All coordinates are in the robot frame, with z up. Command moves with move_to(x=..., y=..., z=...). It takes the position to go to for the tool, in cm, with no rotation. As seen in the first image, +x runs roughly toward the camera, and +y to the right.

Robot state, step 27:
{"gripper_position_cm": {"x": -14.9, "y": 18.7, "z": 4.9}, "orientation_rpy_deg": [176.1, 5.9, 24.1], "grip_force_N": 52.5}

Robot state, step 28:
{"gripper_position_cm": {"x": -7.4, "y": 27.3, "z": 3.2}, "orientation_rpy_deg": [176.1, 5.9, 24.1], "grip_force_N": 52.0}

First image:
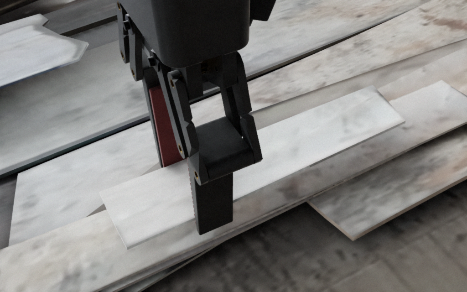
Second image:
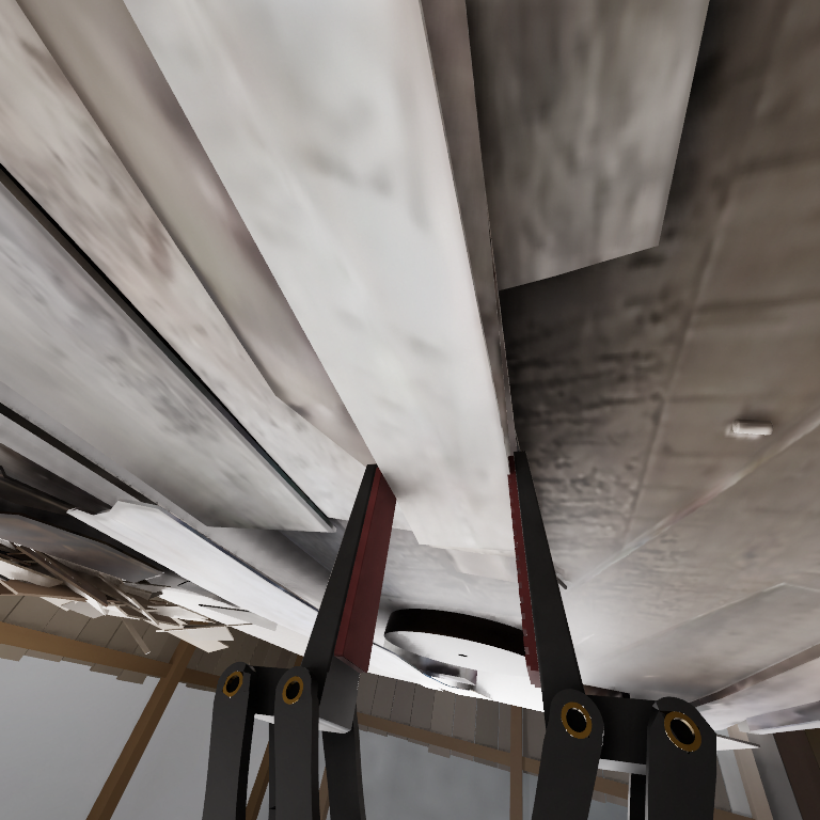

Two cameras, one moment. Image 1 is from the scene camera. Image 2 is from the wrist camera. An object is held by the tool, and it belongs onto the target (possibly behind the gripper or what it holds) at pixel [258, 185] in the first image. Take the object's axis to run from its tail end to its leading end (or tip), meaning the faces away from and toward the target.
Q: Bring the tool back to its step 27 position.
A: move_to(x=-14.9, y=18.7, z=4.9)

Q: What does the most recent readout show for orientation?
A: [176.1, 5.9, 24.1]

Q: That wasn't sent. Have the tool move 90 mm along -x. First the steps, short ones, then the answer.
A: Now at {"x": -7.4, "y": 27.3, "z": 3.2}
Move by {"x": -9.0, "y": 0.0, "z": 0.0}
x: -7.4 - 9.0 = -16.4
y: 27.3 + 0.0 = 27.3
z: 3.2 + 0.0 = 3.2
So: move_to(x=-16.4, y=27.3, z=3.2)
